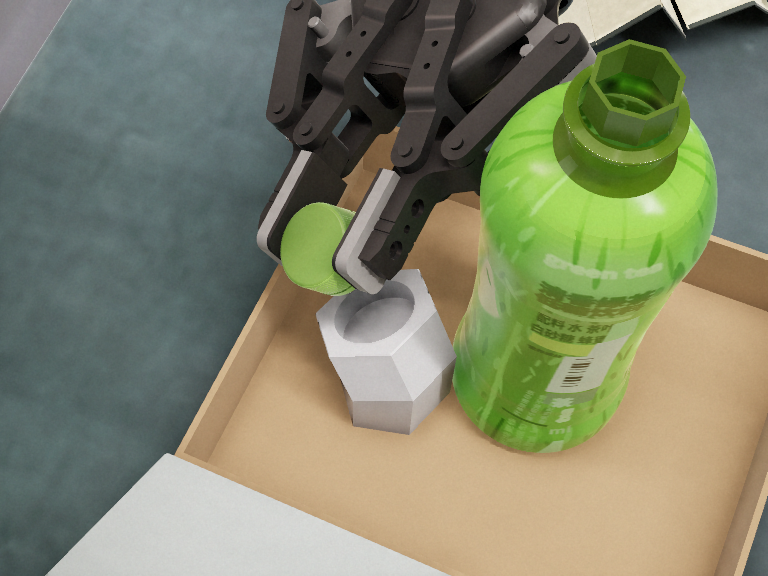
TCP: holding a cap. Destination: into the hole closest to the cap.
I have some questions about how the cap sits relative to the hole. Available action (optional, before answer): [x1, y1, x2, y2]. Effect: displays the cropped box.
[170, 160, 430, 420]
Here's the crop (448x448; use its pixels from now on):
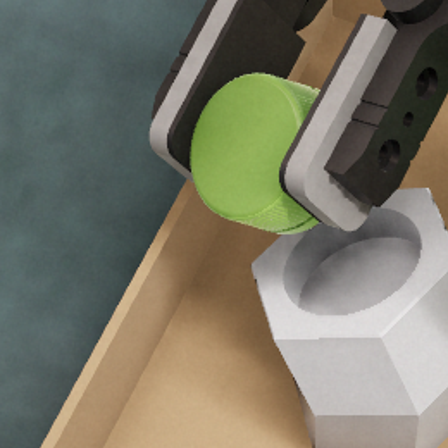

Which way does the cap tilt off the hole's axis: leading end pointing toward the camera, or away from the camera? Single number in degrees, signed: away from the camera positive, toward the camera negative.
21

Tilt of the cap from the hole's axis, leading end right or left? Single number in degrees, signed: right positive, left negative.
29

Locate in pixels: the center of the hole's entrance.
[351, 260]

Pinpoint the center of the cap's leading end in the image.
[294, 160]

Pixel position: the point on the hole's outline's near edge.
[373, 305]

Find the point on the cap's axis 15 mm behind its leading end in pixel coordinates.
[246, 146]

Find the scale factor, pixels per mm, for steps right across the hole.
4.7

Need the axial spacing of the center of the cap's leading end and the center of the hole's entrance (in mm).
32.0 mm

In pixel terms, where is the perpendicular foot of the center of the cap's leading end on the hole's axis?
[300, 154]

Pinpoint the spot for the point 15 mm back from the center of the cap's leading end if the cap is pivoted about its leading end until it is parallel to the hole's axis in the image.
[268, 107]

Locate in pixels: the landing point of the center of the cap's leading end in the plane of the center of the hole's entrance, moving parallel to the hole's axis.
[346, 266]
